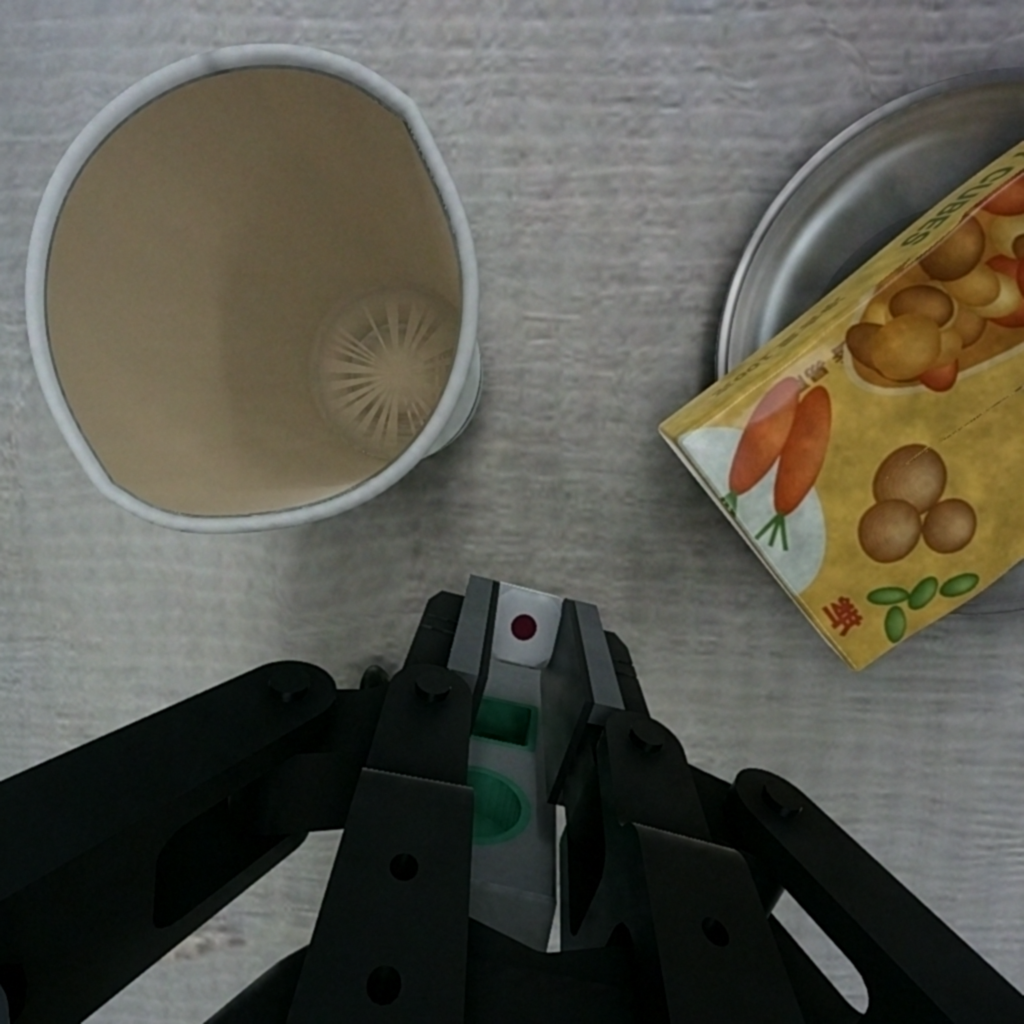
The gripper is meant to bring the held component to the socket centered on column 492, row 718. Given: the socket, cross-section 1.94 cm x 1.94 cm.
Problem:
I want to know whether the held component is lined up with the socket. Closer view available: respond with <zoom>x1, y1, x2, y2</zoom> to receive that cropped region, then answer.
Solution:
<zoom>270, 620, 620, 970</zoom>
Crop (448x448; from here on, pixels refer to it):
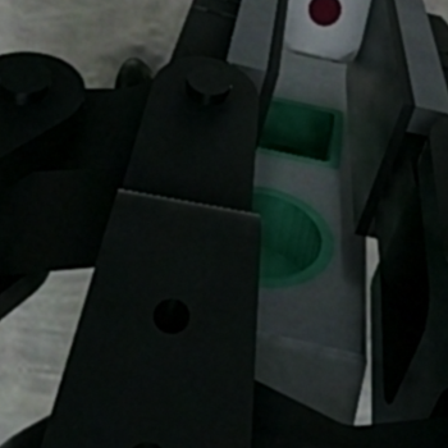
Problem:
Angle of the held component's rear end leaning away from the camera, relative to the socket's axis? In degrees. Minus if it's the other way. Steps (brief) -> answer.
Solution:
If it were straight, the held component would be seen about 68° from end-on
It's seen about 81° from end-on
Its rear end leans 81 - 68 = 13° further from the camera, so its leading end points nearer to the camera
Final answer: 13
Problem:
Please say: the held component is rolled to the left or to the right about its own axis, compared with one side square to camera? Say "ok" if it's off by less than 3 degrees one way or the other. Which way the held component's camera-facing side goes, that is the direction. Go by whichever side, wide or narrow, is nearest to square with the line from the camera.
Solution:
right
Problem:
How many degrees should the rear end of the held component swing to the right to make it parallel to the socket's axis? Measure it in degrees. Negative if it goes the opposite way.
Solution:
-3
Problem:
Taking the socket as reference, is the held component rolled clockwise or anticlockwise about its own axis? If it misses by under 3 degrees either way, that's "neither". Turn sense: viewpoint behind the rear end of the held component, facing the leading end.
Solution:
anticlockwise
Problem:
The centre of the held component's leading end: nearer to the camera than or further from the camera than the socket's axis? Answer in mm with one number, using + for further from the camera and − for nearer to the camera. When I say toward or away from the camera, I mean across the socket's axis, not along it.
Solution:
-11.8
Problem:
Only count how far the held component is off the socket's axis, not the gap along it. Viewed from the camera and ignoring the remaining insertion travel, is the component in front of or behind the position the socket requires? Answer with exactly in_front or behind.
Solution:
in_front
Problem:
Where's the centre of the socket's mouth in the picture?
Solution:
[285, 126]
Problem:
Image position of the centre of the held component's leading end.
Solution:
[308, 47]
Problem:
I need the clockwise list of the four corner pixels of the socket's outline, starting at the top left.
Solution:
[246, 94], [334, 113], [329, 162], [228, 140]
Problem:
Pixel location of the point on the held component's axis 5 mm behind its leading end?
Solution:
[315, 20]
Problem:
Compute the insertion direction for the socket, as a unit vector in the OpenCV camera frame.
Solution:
[-0.18, 0.98, 0.13]
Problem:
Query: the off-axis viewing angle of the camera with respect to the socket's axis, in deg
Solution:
62 degrees
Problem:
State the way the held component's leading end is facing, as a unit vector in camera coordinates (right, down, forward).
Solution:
[-0.25, 0.96, -0.10]
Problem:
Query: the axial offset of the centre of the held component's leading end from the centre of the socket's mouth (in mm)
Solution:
22.0 mm
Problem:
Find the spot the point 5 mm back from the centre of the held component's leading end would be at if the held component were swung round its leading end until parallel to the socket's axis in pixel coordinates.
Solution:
[313, 21]
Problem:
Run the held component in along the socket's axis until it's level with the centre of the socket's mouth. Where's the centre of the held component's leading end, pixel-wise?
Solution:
[287, 159]
